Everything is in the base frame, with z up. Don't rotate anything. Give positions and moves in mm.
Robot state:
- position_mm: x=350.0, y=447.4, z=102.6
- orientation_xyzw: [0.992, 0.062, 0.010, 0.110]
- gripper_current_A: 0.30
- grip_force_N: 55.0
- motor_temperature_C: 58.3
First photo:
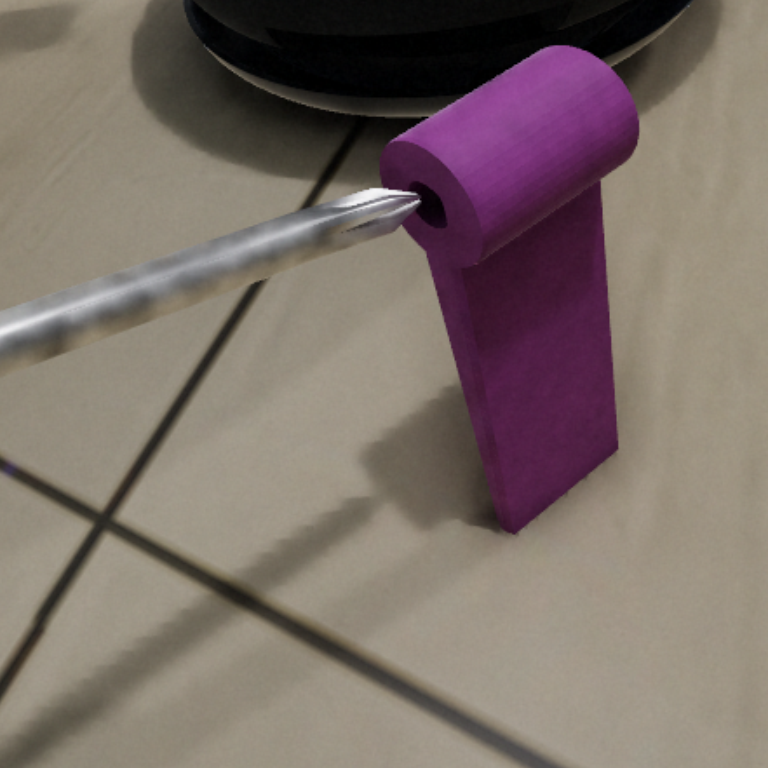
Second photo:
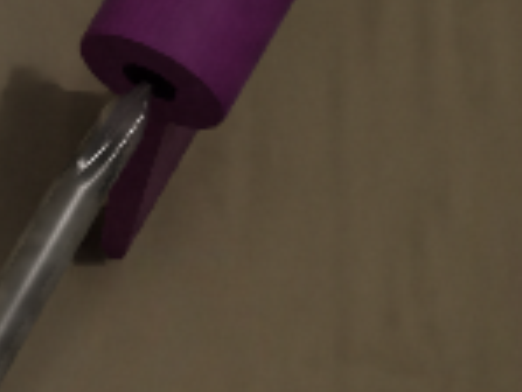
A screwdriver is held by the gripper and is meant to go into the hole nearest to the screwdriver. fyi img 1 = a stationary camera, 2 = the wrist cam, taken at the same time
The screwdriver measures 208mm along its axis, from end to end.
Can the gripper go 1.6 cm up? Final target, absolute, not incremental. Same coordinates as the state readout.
x=350.0, y=447.4, z=118.6

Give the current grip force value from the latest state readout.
55.0 N
